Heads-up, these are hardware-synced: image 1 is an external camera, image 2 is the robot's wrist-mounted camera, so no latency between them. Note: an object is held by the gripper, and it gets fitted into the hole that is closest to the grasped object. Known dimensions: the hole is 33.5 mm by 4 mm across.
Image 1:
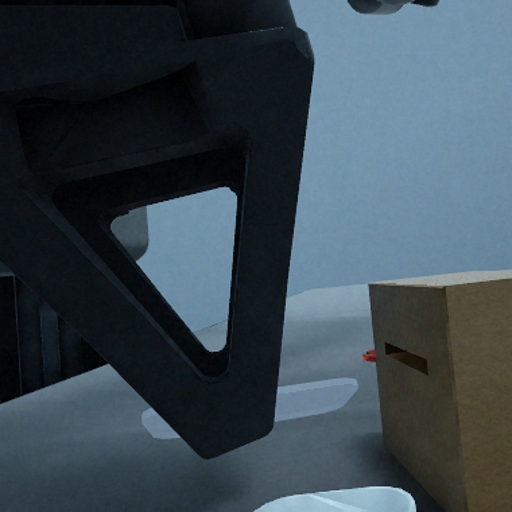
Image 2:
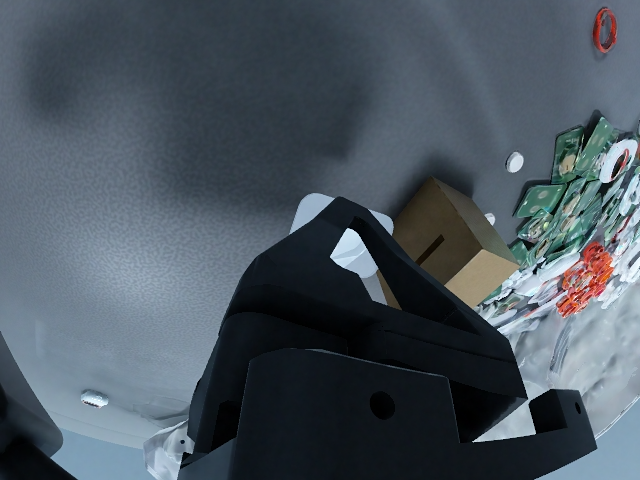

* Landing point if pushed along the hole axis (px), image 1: (412, 383)
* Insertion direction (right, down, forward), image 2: [0.87, 0.24, 0.43]
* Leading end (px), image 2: (384, 249)

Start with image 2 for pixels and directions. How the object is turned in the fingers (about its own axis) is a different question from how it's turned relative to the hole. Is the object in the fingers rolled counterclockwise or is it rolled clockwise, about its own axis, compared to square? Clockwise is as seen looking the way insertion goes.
Counterclockwise
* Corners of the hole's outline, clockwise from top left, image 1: (384, 341), (426, 359), (428, 376), (385, 354)
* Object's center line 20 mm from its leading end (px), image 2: (349, 240)
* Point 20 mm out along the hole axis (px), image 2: (389, 251)

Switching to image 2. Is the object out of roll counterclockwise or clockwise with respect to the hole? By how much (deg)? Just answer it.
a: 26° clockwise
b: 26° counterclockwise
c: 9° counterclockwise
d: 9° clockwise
b

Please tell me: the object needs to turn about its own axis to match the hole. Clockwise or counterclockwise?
Clockwise
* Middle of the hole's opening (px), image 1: (403, 356)
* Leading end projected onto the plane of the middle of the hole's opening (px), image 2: (410, 257)
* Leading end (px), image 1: (350, 394)
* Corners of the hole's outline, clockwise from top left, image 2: (441, 233), (444, 239), (400, 284), (398, 278)
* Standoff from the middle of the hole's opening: 16.9 mm

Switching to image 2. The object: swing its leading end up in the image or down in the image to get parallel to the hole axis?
Down
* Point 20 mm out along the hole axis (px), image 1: (332, 368)
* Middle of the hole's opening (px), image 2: (420, 260)
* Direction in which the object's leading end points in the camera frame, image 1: [0.95, -0.06, 0.31]

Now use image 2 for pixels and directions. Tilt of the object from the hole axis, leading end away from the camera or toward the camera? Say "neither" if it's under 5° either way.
neither

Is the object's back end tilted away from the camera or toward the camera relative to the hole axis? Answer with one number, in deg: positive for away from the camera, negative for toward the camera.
0

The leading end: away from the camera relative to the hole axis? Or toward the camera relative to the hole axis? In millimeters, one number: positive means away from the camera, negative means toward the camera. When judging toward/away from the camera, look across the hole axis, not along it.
7.8
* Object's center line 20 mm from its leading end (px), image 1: (270, 407)

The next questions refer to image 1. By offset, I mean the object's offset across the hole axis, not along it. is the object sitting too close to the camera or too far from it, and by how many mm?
too close to the camera, 3.1 mm

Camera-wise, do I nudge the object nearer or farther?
farther
